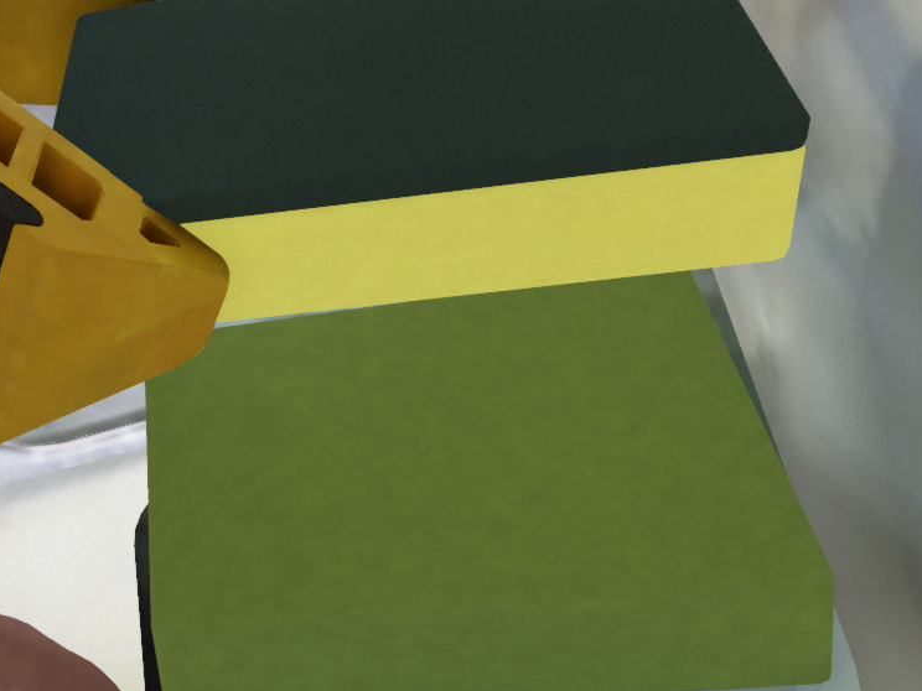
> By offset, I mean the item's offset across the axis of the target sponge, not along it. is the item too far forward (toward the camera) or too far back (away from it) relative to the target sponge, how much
too far back, 9 mm

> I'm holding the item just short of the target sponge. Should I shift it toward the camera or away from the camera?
I should shift it toward the camera.

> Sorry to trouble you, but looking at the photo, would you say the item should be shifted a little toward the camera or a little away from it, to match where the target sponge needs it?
toward

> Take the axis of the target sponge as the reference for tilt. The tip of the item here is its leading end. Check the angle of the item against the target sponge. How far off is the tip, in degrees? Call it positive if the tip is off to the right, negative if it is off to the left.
+7°

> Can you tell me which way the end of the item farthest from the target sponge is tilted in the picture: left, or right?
Left

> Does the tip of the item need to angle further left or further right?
Further left

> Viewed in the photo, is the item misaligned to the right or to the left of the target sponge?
Left

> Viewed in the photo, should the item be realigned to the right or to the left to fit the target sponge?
Right

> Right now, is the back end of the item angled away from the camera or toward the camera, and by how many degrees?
Away from the camera, 12 degrees

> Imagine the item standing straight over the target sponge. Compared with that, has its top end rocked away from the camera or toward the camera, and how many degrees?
Away from the camera, 12 degrees.
